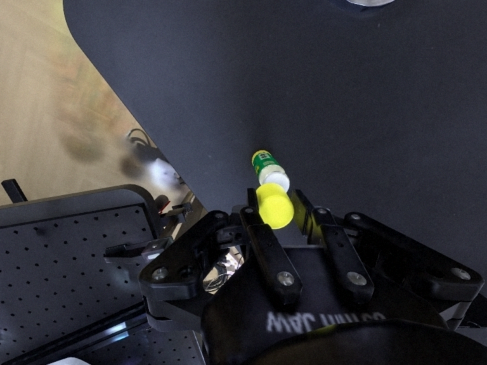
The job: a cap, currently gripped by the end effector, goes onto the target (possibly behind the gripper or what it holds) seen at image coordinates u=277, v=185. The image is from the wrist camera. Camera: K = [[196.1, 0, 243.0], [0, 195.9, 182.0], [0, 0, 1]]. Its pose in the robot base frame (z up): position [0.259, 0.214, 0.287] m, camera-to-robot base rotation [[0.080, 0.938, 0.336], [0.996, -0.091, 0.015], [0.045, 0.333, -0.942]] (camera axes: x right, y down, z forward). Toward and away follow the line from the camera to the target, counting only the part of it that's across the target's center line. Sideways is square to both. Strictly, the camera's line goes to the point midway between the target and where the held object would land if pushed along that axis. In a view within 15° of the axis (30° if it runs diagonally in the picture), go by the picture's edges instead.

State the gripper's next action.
Shift the cap 11.4 mm to the right and 4.0 mm nearer to the camera. Then guide it straight on.

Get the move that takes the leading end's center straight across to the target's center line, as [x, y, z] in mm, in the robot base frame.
[-8.1, 9.0, 0.0]

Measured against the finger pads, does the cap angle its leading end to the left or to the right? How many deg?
0.6° left

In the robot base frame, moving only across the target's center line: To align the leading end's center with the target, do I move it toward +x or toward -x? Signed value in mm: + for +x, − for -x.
-8.1

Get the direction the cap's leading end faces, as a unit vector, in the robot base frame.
[-0.01, 0.02, -1.00]

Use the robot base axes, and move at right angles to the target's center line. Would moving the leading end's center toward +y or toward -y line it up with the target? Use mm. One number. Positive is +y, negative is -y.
9.0
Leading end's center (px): (269, 198)
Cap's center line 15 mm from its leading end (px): (272, 205)
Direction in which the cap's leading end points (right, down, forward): [-0.03, -0.34, 0.94]
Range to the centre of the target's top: 19.3 cm
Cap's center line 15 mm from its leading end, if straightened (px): (272, 205)
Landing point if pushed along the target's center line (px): (268, 194)
